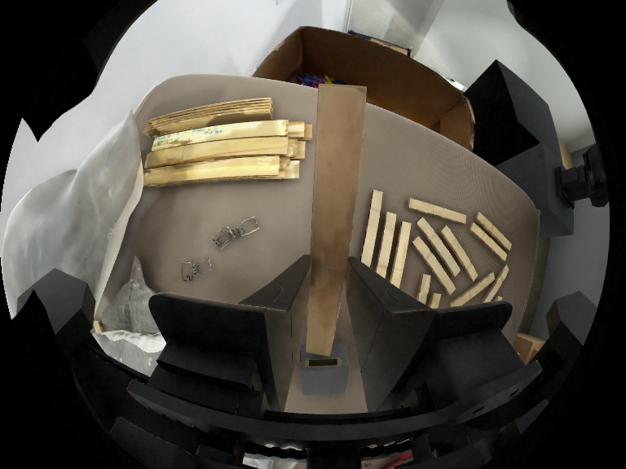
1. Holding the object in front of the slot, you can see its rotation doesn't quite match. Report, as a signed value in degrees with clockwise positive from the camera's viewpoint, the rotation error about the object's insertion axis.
+11.6 degrees
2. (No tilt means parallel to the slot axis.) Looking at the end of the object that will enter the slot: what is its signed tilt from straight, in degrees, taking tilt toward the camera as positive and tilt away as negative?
-5.5°
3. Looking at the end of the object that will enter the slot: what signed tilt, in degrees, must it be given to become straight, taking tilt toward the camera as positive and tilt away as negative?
5.5°
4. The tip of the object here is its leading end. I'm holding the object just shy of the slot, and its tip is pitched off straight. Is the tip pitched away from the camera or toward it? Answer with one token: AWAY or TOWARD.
AWAY
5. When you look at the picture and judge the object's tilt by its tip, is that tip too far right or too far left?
The tip is too far left.
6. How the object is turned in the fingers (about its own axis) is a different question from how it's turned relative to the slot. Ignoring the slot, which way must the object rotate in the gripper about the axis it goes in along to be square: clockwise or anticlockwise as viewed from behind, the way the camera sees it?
anticlockwise
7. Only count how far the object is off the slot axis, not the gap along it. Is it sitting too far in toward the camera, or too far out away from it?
Too far out away from it
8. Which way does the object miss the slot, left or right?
left
